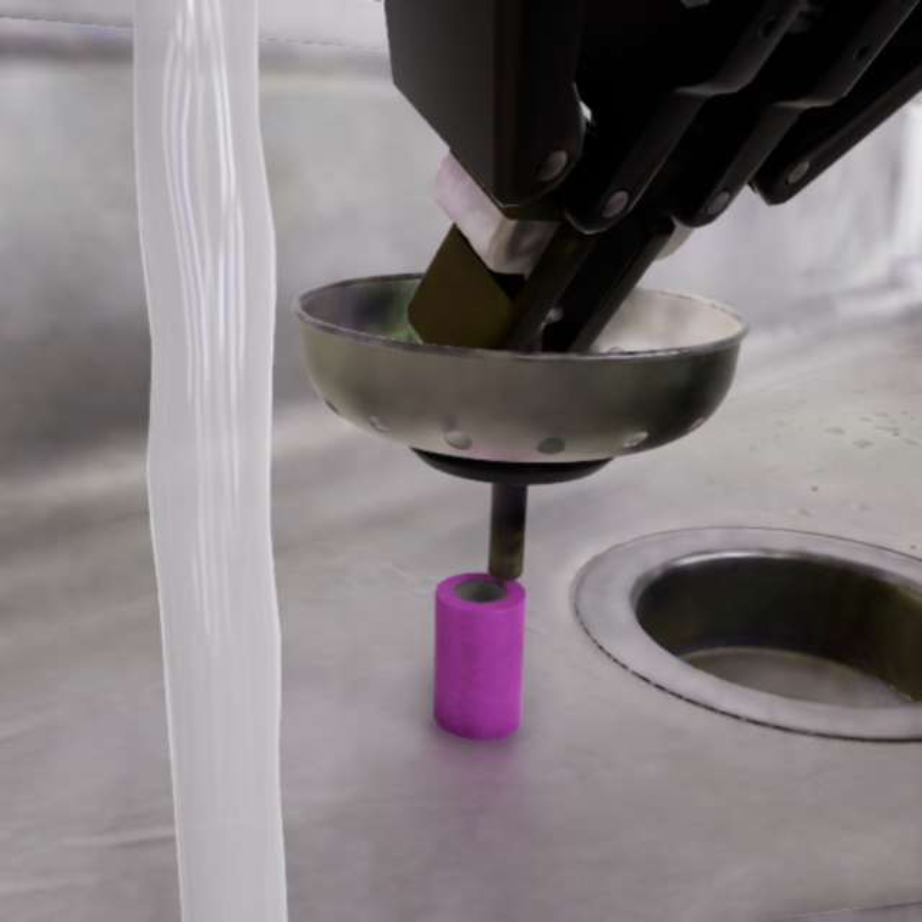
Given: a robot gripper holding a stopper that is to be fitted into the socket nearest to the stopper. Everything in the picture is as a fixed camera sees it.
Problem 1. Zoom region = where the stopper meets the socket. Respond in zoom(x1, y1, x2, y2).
zoom(370, 400, 620, 650)
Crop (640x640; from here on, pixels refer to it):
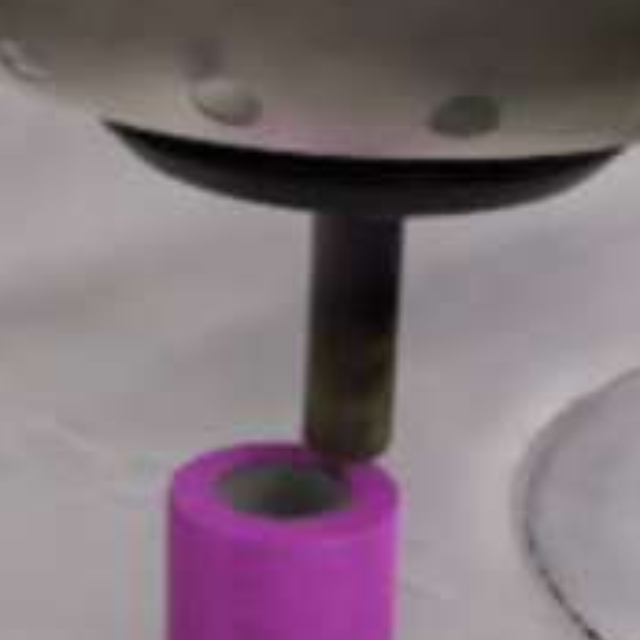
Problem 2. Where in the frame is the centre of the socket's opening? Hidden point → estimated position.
[284, 490]
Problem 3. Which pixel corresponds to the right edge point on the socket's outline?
[345, 492]
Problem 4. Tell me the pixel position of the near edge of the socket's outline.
[282, 517]
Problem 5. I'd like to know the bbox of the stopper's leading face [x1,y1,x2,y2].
[300, 433, 391, 471]
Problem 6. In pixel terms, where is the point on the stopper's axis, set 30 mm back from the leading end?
[366, 65]
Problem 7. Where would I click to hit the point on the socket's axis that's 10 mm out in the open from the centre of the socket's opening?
[288, 363]
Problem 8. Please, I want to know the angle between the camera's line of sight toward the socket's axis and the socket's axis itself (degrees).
65 degrees
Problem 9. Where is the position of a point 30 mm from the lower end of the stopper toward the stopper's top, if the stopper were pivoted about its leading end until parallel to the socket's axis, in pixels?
[360, 64]
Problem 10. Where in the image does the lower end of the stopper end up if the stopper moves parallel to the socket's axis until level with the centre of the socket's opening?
[345, 465]
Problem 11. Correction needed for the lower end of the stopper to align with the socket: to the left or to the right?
Left
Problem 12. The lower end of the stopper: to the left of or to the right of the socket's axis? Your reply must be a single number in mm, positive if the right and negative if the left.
+4.4
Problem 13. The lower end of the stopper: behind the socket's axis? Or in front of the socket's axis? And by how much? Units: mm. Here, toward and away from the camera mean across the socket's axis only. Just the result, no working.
Behind, 4.6 mm
